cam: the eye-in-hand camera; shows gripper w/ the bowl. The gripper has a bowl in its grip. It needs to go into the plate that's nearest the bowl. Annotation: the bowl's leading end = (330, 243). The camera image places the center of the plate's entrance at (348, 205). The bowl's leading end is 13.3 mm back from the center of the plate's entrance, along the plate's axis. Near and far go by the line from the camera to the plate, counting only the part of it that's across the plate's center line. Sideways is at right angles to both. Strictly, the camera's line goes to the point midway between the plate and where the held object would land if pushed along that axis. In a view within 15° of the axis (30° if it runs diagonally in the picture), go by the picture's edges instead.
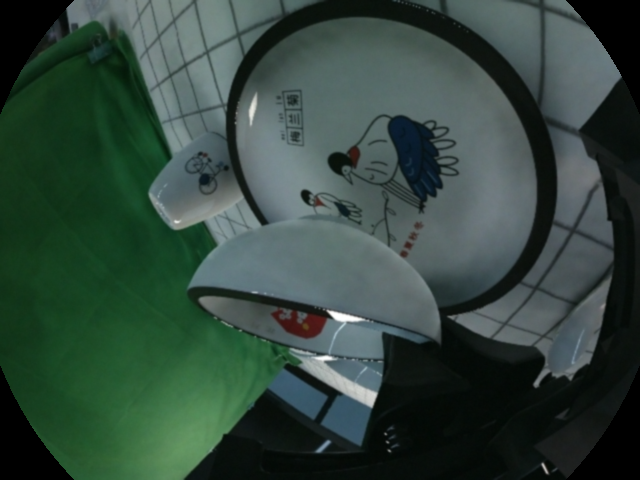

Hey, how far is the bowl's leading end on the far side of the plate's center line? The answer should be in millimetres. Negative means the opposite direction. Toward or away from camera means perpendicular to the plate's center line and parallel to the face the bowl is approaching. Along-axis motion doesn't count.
17.3
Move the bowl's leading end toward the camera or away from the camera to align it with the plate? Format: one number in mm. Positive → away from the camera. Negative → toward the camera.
-17.3
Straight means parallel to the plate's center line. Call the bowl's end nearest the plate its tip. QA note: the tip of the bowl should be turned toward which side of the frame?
Right
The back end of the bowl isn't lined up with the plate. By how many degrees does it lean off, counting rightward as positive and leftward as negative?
+22°
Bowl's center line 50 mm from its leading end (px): (308, 335)
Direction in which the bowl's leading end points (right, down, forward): [0.22, -0.82, 0.53]
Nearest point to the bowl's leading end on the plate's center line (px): (335, 220)
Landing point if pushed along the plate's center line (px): (343, 228)
